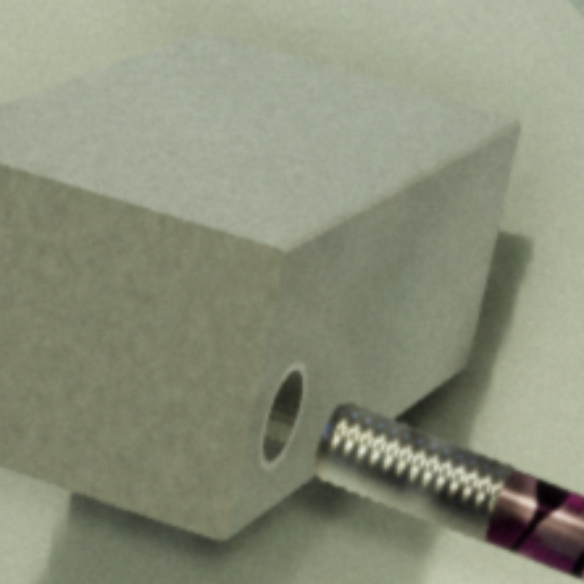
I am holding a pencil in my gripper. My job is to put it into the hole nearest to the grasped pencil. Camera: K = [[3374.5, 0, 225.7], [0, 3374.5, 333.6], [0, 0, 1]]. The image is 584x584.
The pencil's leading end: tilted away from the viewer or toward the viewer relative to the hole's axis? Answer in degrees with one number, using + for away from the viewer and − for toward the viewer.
-6.8

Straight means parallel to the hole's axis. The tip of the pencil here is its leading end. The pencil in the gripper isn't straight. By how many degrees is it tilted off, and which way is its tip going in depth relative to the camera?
6.8°, tip toward the camera

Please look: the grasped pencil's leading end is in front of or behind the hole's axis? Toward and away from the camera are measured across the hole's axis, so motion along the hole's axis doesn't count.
In front

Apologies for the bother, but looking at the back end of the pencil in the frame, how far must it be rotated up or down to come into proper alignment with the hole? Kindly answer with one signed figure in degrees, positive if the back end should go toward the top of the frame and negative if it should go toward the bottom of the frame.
+3.7°

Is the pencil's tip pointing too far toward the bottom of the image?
No
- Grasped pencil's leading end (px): [327, 437]
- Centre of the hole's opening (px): [283, 416]
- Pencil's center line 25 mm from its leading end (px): [560, 529]
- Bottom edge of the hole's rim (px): [268, 462]
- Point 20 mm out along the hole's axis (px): [465, 474]
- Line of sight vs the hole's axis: 73.2 deg
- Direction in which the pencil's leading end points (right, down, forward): [-0.91, -0.36, 0.20]
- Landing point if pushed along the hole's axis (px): [267, 418]
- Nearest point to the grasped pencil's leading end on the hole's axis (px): [342, 435]
